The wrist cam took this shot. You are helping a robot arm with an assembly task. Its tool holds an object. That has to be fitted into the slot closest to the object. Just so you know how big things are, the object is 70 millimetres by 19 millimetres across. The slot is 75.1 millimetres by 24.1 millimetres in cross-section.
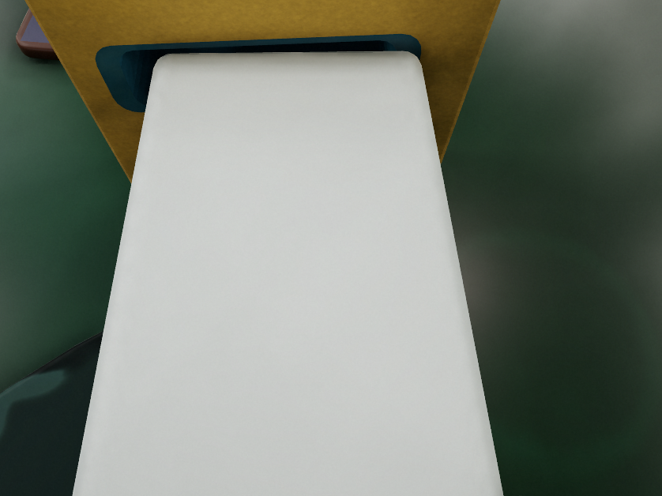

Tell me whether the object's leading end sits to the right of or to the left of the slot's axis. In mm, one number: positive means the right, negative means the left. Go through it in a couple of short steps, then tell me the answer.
Leading end at (287, 71), slot at (259, 76)
Gap along the axis ≈ 1.5 mm
Pushed straight in, it lands at (287, 67)
Its miss has a component of 27.9 px to the right
Scale that way ≈ 3.61 px/mm
Offset = 27.9 / 3.61 = 7.7 mm
=> 7.7
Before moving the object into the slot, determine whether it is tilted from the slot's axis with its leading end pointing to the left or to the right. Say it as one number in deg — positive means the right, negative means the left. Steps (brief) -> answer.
Leading end at (287, 71)
50 mm back along its center line: (287, 228)
If it were straight, that would be at (288, 237)
The difference has a component of 2.0 px to the left
At about 4.41 px/mm, that's 2.0 / 4.41 = 0.5 mm
Its tail end leans asin(0.5 / 50) = 1° that way, so its leading end points to the right
=> 1
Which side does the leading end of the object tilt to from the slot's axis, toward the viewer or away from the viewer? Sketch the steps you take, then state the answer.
Leading end at (287, 71)
50 mm back along its center line: (287, 228)
If it were straight, that would be at (288, 237)
The difference has a component of 8.4 px toward the viewer
At about 1.9 px/mm, that's 8.4 / 1.9 = 4.4 mm
Its tail end leans asin(4.4 / 50) = 5° that way, so its leading end points away from the viewer
=> Away
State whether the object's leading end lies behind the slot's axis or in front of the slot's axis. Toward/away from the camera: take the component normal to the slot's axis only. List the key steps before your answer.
Leading end at (287, 71), slot at (259, 76)
Gap along the axis ≈ 1.5 mm
Pushed straight in, it lands at (287, 67)
Its miss has a component of 9.6 px toward the viewer
Scale that way ≈ 2.47 px/mm
Offset = 9.6 / 2.47 = 3.9 mm
=> In front
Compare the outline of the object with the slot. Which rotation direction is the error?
Clockwise
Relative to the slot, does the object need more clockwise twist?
No.
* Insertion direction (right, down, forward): [0.00, -0.88, 0.47]
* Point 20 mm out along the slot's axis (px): (257, 135)
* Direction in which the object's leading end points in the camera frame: [0.00, -0.83, 0.55]
